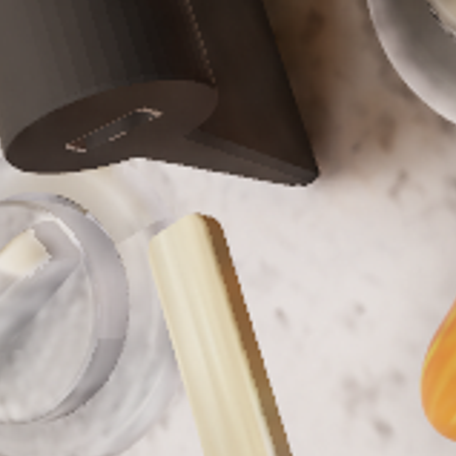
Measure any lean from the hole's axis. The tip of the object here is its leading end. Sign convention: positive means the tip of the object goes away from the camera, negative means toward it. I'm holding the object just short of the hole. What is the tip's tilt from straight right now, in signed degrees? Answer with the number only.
12
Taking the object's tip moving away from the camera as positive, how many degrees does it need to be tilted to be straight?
-12°
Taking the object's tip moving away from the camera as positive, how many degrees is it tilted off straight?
12°
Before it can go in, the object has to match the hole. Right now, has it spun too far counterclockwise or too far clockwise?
counterclockwise
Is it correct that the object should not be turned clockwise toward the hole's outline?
No
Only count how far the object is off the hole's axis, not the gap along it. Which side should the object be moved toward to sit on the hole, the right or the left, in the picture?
left
